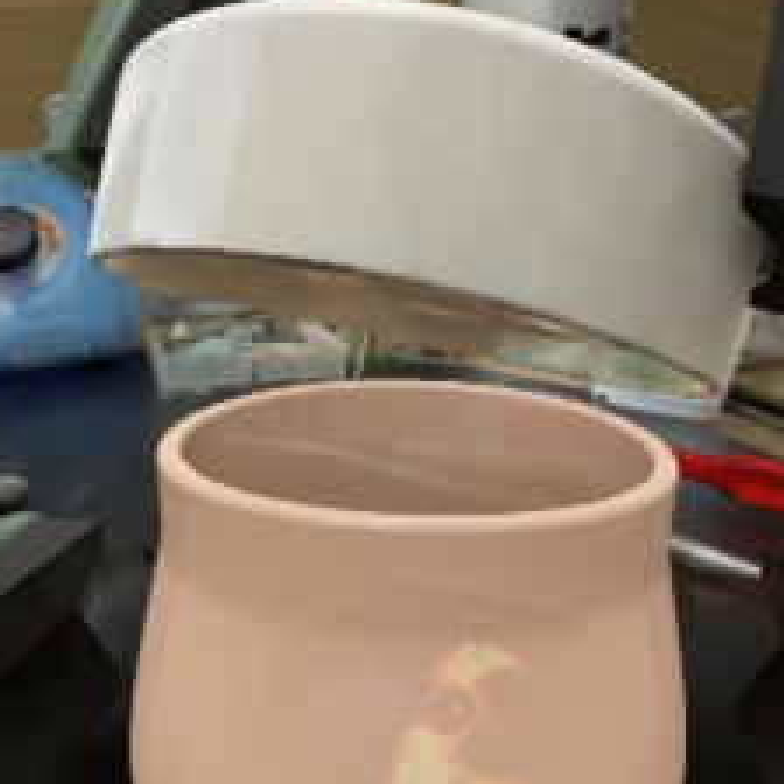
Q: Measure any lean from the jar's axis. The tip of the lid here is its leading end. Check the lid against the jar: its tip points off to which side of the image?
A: Left
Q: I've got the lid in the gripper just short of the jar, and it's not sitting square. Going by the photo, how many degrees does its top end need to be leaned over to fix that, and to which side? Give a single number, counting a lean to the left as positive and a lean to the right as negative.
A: 10.5°
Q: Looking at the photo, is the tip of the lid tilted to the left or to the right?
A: To the left.
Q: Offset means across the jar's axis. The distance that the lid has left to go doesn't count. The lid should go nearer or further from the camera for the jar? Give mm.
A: Further, 3 mm.
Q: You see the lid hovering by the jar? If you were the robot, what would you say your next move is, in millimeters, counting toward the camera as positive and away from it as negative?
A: -3 mm
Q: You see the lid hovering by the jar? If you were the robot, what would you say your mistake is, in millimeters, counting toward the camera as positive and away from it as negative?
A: +3 mm
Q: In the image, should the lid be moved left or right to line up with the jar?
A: Right
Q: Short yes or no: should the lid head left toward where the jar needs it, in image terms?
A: No
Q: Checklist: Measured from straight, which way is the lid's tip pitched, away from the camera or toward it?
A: The tip is pitched 12.4° toward the camera.
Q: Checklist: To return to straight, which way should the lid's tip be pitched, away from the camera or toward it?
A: The tip should be pitched 12.4° away from the camera.
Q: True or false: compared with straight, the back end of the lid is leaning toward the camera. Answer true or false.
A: false
